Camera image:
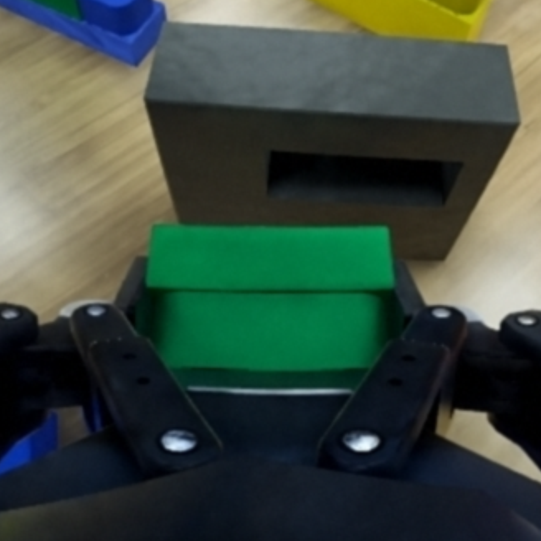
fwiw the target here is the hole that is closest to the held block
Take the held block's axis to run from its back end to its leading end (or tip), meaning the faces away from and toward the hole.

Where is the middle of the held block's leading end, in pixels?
(270, 255)

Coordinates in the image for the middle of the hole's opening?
(360, 181)

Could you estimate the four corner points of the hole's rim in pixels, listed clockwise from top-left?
(265, 150), (464, 161), (443, 207), (266, 197)

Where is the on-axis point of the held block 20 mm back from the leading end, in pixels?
(270, 319)

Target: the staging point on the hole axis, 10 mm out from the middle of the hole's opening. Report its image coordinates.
(360, 208)

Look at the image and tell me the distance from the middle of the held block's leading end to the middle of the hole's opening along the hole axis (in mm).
36.3

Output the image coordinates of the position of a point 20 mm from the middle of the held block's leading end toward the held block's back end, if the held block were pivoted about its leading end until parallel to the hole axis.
(264, 322)

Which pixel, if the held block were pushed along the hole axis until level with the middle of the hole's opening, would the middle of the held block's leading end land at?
(279, 147)

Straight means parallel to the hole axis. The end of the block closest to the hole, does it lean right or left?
It leans left.

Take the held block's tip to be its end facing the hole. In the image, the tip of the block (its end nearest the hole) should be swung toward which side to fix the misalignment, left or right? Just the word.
right

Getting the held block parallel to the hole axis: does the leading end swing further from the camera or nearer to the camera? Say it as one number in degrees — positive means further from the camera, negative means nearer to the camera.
-6

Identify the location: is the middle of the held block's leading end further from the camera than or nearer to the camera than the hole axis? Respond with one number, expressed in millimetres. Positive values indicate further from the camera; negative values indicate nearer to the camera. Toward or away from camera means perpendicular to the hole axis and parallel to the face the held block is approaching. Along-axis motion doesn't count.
-18.9

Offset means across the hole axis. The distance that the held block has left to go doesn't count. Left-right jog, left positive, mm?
-26.5 mm

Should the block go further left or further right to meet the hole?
right

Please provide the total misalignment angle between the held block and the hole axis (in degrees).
8
